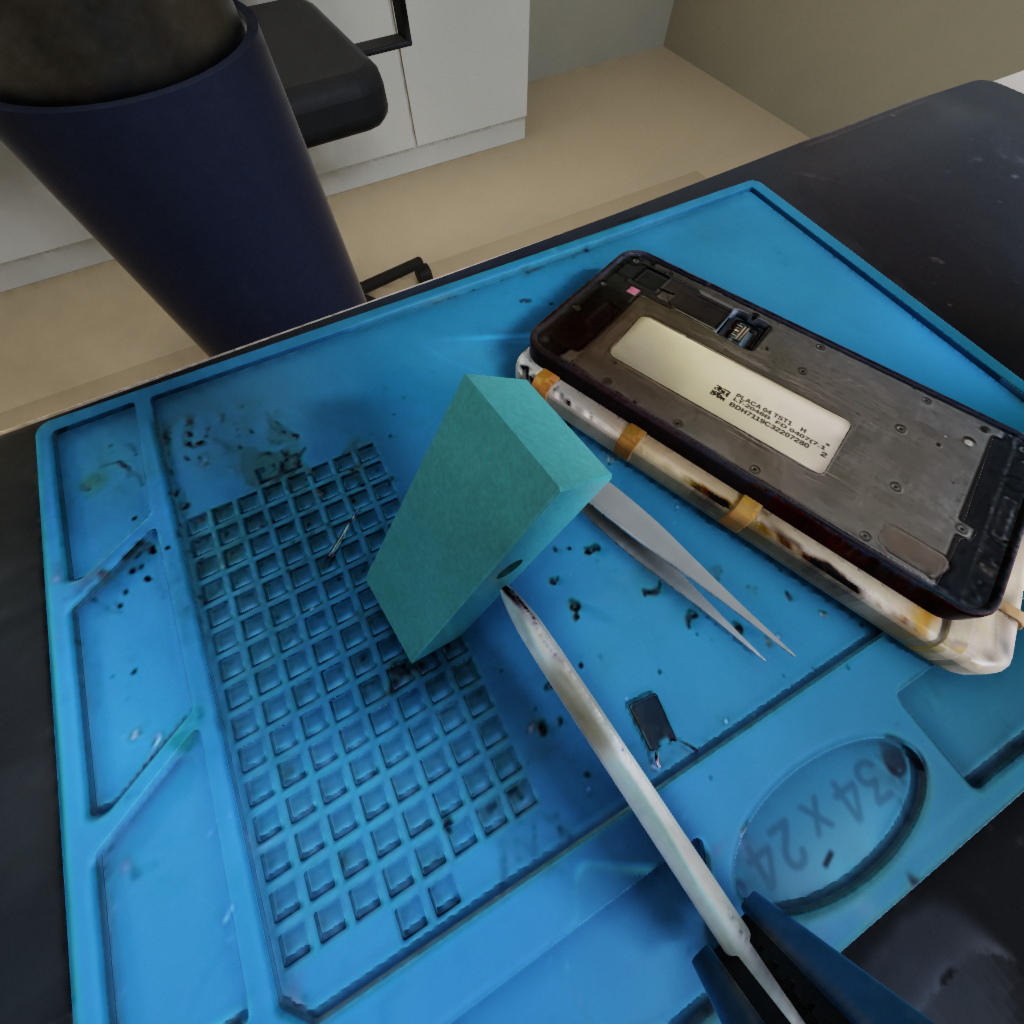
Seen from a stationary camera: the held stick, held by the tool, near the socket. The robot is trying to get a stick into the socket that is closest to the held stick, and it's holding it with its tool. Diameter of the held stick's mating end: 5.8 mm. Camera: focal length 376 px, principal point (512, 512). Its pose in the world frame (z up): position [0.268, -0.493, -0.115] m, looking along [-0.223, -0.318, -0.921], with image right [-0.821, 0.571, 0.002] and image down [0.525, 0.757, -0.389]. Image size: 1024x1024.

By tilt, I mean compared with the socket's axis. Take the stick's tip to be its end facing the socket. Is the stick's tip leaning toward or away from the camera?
It's leaning toward the camera.
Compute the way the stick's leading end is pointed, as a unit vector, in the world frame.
[-0.01, -0.99, 0.12]
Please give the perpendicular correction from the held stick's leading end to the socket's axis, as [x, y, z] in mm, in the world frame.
[-2.3, 0.0, 9.1]
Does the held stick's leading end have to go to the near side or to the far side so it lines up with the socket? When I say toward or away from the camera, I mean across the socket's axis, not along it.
near side
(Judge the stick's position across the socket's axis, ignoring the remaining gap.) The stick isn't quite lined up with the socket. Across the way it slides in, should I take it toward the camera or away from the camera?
toward
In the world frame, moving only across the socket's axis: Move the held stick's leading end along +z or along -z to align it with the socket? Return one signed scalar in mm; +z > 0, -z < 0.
9.1
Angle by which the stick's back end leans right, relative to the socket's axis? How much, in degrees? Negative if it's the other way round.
-1.2
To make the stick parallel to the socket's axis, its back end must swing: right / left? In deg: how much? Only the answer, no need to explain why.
right, 1.2 deg
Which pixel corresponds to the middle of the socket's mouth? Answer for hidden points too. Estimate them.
(509, 569)
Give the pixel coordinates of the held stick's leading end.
(503, 587)
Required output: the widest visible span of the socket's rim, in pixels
32 px
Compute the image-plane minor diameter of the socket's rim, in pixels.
7 px
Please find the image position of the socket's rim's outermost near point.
(508, 566)
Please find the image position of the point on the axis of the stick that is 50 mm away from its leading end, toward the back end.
(640, 795)
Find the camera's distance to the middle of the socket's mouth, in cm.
8.0 cm
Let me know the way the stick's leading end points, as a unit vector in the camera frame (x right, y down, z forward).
[-0.56, -0.80, 0.20]
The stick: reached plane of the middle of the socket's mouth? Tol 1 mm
yes
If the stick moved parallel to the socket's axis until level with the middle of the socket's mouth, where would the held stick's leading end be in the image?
(501, 584)
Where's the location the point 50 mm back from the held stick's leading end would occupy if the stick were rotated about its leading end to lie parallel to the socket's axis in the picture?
(653, 806)
